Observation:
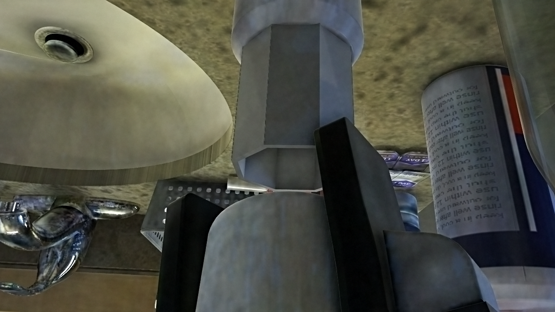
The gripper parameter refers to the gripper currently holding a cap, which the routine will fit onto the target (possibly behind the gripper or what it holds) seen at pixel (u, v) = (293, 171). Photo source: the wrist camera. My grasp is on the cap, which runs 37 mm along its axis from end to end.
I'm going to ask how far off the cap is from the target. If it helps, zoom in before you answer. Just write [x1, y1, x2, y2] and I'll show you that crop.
[120, 20, 400, 300]
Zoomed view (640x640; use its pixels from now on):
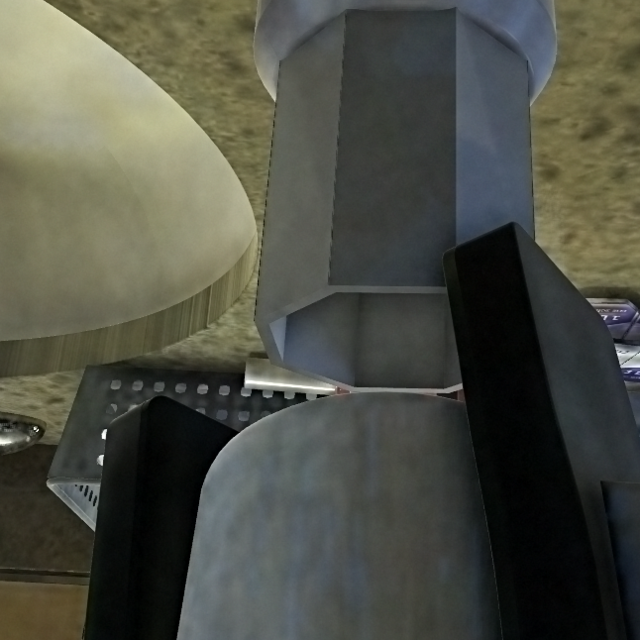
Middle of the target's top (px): (395, 346)
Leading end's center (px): (386, 496)
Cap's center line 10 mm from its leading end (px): (383, 590)
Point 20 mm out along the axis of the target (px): (389, 540)
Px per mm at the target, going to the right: 9.6
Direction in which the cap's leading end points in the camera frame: [0.05, -0.70, 0.71]
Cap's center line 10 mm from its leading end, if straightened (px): (383, 603)
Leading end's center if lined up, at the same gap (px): (391, 496)
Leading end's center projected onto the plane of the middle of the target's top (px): (391, 346)
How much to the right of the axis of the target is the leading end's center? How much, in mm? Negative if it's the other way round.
-0.5
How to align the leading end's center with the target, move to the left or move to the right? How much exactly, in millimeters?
Right, 0.5 mm
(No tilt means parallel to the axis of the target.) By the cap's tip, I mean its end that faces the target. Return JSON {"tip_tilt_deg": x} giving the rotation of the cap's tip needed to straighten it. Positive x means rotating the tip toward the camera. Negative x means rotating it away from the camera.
{"tip_tilt_deg": 21}
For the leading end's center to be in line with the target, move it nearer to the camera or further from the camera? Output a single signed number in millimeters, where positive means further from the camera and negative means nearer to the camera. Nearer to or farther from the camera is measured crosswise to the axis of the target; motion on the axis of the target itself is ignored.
-0.2
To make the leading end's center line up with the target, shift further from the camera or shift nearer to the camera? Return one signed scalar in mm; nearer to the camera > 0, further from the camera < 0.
0.2
